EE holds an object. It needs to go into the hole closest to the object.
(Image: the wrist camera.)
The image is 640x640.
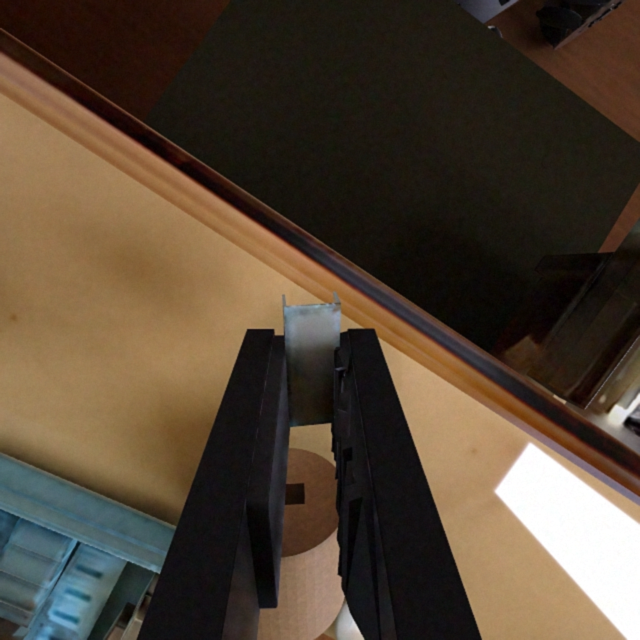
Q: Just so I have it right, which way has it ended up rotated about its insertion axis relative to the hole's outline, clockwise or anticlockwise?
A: Anticlockwise
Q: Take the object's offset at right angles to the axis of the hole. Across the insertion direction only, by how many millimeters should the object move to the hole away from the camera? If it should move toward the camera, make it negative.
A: -2 mm
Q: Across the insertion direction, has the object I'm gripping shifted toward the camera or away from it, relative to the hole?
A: It has shifted away from the camera.
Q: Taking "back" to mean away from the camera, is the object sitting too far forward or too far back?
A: too far back
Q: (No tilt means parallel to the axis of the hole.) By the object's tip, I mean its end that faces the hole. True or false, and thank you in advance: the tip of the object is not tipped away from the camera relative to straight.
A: False
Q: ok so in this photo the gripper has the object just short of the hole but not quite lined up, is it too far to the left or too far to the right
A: too far to the right
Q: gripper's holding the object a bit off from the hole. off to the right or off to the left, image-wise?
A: to the right
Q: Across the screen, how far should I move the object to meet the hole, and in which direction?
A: 9 mm to the left
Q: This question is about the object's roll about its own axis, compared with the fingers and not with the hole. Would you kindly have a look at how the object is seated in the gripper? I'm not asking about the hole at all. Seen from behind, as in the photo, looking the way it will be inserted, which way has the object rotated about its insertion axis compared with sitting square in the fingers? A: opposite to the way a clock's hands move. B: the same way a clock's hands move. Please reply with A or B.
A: A
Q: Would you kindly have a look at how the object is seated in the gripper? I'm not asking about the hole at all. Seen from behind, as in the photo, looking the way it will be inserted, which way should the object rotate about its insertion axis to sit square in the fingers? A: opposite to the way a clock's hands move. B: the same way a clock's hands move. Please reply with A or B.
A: B
